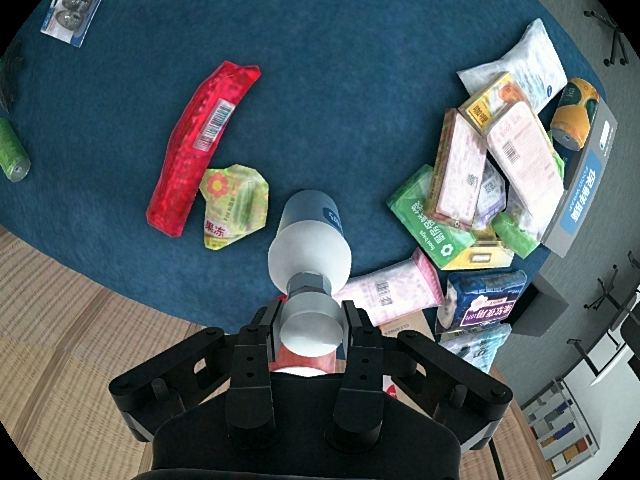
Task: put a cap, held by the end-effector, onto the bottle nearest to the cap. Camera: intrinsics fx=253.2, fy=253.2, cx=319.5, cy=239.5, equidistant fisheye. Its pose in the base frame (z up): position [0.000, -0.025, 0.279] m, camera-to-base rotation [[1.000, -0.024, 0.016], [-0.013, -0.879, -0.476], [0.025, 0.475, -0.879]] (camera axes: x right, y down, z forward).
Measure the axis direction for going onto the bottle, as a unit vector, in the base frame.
[0.00, 0.00, -1.00]

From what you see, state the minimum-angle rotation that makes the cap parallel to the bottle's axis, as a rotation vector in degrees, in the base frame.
[6, 0, 0]

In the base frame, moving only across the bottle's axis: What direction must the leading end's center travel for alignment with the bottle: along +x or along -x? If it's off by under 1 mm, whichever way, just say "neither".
-x

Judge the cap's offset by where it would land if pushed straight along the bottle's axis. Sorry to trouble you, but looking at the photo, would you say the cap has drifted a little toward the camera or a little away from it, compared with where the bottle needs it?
toward

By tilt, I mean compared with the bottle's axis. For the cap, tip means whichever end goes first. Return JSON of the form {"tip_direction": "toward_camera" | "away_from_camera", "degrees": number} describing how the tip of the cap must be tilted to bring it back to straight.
{"tip_direction": "toward_camera", "degrees": 6}

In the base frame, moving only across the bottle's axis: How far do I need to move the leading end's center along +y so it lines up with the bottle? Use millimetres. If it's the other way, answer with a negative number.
-4.0

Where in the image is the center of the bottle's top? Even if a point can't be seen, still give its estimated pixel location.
[308, 303]

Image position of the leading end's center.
[311, 316]

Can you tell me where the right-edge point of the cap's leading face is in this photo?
[342, 316]

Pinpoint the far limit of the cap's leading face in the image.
[311, 337]

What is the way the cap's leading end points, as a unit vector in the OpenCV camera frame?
[-0.02, -0.38, 0.93]

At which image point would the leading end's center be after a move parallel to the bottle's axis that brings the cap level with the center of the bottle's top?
[311, 298]

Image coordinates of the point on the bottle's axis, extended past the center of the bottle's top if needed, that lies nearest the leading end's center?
[308, 321]

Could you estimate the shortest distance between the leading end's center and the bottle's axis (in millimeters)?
4.6 mm
